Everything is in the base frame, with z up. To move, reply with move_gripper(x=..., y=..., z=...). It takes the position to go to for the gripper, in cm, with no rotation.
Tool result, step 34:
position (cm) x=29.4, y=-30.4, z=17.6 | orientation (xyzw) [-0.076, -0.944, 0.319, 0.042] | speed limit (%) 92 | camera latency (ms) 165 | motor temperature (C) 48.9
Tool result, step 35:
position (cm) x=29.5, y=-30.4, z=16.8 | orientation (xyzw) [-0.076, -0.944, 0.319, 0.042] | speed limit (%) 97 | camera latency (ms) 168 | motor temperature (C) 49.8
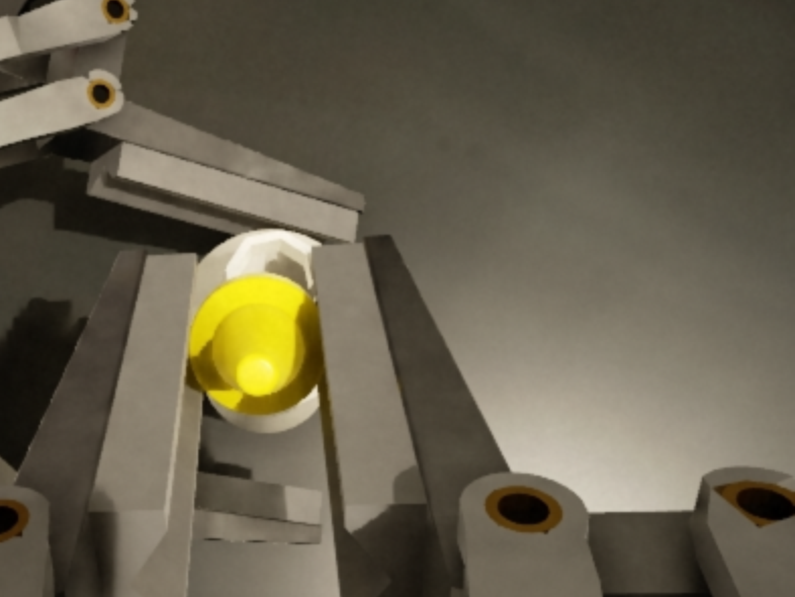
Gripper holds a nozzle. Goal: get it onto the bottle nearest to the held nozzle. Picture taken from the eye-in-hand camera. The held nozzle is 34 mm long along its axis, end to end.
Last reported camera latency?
168 ms

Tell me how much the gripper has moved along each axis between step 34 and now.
x=0.1, y=0.0, z=-0.8
